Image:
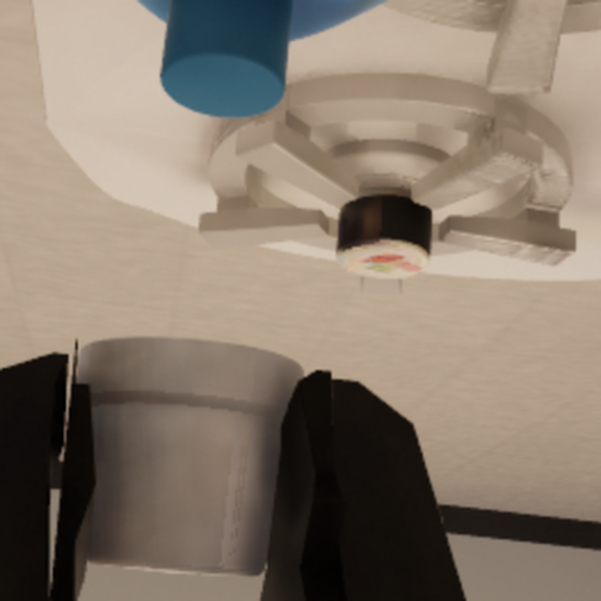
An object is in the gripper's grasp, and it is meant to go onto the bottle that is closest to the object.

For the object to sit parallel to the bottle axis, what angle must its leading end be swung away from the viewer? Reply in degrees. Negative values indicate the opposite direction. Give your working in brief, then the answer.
Leading end at (192, 359)
20 mm back along its center line: (176, 537)
If it were straight, that would be at (172, 535)
The difference has a component of 1.9 px away from the viewer
At about 1.07 px/mm, that's 1.9 / 1.07 = 1.8 mm
Its rear end leans asin(1.8 / 20) = 5° that way, so its leading end points toward the viewer
=> +5
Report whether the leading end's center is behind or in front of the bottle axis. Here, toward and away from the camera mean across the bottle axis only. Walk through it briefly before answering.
Leading end at (192, 359), bottle at (221, 89)
Gap along the axis ≈ 35.4 mm
Pushed straight on, it lands at (223, 81)
Its miss has a component of 8.1 px toward the viewer
Scale that way ≈ 4.14 px/mm
Offset = 8.1 / 4.14 = 2.0 mm
=> In front
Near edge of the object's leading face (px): (195, 337)
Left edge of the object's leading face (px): (79, 349)
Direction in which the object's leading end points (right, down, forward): [0.08, -0.98, 0.18]
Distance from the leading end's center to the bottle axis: 2.0 mm
